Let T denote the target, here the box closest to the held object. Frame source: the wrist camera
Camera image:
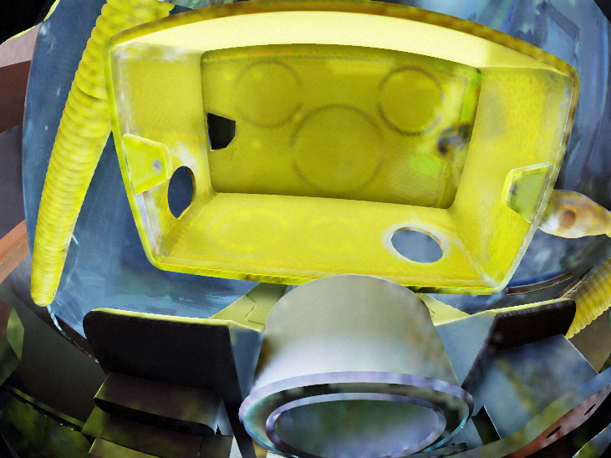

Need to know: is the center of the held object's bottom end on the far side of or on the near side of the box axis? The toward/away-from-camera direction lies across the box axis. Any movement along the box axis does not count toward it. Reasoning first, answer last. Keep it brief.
Leading end at (347, 344), box at (344, 167)
Gap along the axis ≈ 18.0 mm
Pushed straight in, it lands at (347, 289)
Its miss has a component of 120.9 px to the far side
Scale that way ≈ 3.58 px/mm
Offset = 120.9 / 3.58 = 33.8 mm
Answer: Far side

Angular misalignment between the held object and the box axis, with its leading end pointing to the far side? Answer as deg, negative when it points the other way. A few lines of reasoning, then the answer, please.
If it were straight, the held object would be seen about 56° from end-on
It's seen about 50° from end-on
Its back end leans 56 - 50 = 6° to the near side, so its leading end points to the far side
Answer: 6

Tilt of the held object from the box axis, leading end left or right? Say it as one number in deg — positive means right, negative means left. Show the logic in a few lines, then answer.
Leading end at (347, 344)
20 mm back along its center line: (346, 425)
If it were straight, that would be at (345, 429)
The difference has a component of 1.5 px right
At about 5.52 px/mm, that's 1.5 / 5.52 = 0.3 mm
Its back end leans asin(0.3 / 20) = 1° that way, so its leading end points left
Answer: -1

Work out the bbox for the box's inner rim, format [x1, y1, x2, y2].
[108, 46, 574, 289]

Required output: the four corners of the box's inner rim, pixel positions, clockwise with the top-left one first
(108, 46), (574, 78), (501, 289), (155, 262)

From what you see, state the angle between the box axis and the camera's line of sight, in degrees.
20°

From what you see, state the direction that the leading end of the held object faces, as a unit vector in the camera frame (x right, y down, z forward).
[0.14, -0.47, 0.87]
